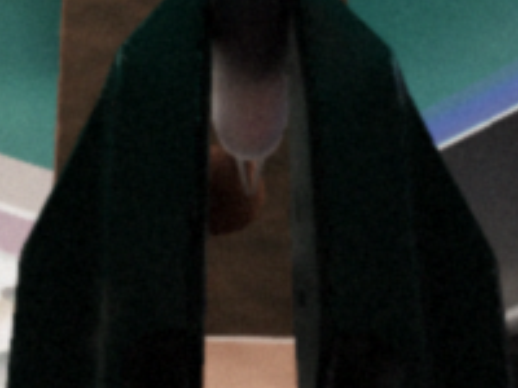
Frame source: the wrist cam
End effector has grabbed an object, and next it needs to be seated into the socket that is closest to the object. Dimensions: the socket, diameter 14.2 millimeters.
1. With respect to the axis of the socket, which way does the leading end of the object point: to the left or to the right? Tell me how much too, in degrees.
right, 3 deg
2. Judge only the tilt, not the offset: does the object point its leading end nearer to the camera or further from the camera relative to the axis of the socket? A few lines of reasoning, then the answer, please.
If it were straight, the object would be seen about 28° from end-on
It's seen about 19° from end-on
Its back end leans 28 - 19 = 9° nearer to the camera, so its leading end points further from the camera
=> further
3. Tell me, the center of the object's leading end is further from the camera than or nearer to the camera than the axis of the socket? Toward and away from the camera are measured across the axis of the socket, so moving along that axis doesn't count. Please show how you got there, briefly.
Leading end at (249, 191), socket at (214, 189)
Gap along the axis ≈ 5.8 mm
Pushed straight in, it lands at (246, 211)
Its miss has a component of 16.5 px nearer to the camera
Scale that way ≈ 6.33 px/mm
Offset = 16.5 / 6.33 = 2.6 mm
=> nearer
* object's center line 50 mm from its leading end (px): (250, 38)
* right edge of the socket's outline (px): (264, 197)
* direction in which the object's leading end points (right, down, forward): [0.06, 0.32, 0.95]
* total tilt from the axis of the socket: 9 deg
